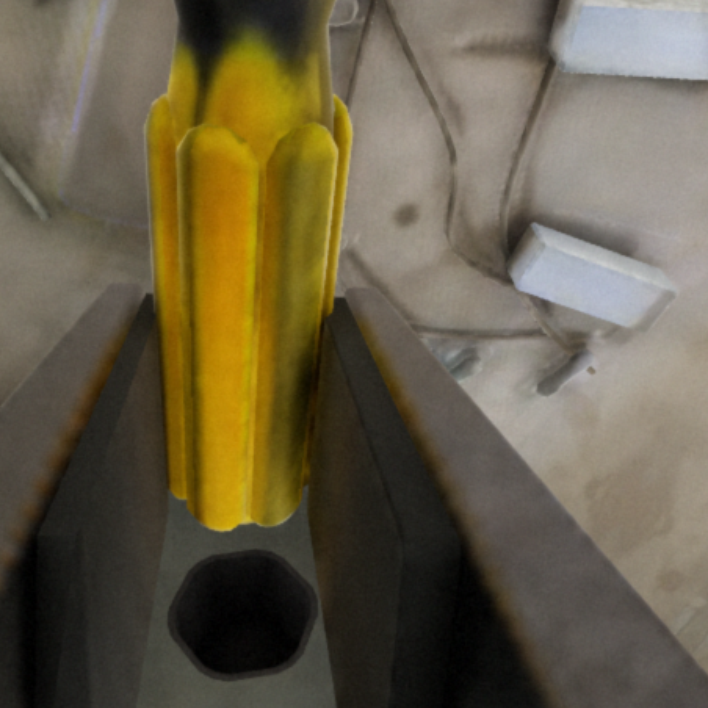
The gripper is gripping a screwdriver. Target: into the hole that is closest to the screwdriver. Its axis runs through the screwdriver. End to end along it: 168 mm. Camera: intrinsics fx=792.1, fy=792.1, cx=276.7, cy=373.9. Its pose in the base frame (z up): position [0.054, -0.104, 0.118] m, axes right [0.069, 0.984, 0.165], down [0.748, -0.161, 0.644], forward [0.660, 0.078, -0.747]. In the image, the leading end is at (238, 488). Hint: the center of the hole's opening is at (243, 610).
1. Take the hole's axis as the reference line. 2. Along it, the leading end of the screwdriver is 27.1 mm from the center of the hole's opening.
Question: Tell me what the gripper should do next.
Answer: Tilt the screwdriver's tail end 3.5° left, pivoting on its leading end. Then guide it straight in.

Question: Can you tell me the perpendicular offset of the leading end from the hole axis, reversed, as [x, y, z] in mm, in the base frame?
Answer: [0.0, -0.4, 0.2]

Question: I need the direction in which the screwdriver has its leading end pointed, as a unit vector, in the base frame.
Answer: [0.99, -0.13, 0.03]

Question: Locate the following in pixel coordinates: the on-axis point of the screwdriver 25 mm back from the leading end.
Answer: (243, 326)

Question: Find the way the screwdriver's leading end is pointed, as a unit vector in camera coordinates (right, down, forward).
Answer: [-0.05, 0.78, 0.62]

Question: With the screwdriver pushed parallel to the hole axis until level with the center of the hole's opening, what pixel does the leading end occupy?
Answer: (245, 608)

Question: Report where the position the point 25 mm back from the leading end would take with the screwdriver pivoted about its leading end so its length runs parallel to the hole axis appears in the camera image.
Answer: (229, 331)
